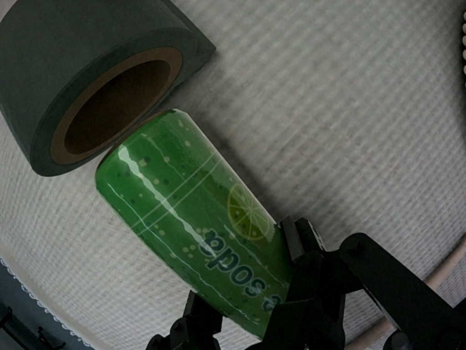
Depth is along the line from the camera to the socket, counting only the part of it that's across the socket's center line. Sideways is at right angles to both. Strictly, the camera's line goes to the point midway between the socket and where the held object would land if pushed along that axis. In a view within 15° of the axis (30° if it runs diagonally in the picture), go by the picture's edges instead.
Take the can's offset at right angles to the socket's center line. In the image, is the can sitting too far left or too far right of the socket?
Left
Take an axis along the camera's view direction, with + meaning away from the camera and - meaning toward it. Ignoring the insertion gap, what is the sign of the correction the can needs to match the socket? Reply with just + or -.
-
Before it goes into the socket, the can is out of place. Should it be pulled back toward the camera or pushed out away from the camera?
Pulled back
